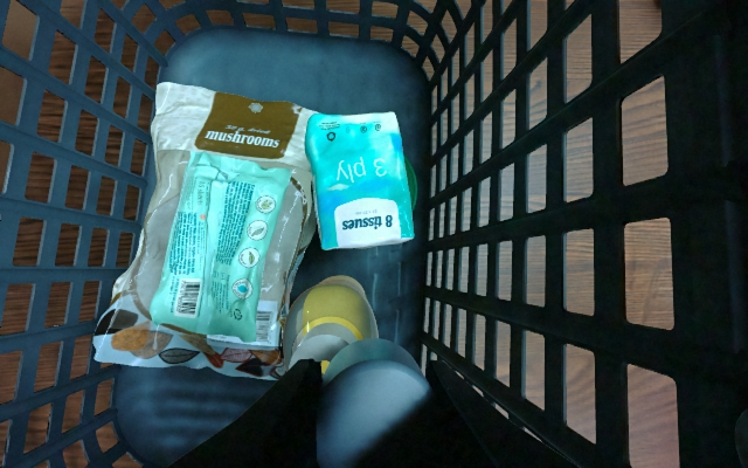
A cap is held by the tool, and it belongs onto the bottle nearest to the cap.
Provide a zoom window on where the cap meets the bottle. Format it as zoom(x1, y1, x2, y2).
zoom(260, 228, 500, 468)
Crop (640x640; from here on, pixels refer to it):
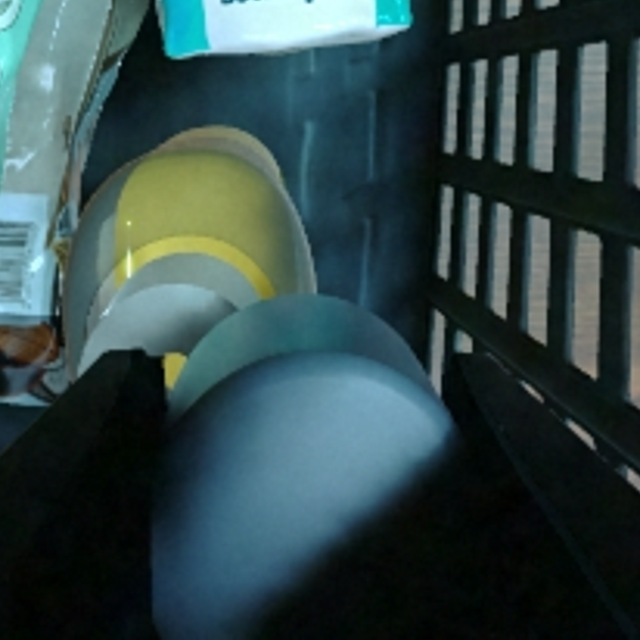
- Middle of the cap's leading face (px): (302, 436)
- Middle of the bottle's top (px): (172, 383)
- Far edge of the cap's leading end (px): (294, 585)
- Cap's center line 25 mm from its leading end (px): (315, 537)
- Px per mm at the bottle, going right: 7.4
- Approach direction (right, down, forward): [-0.06, 0.10, 0.99]
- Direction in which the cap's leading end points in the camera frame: [-0.05, 0.12, 0.99]
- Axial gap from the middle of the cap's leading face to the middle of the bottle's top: 18.9 mm
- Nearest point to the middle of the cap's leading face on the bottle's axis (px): (158, 434)
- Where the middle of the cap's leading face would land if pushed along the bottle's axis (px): (293, 385)

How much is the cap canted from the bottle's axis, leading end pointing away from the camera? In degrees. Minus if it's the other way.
1

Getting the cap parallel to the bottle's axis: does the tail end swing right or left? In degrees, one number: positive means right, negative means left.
1
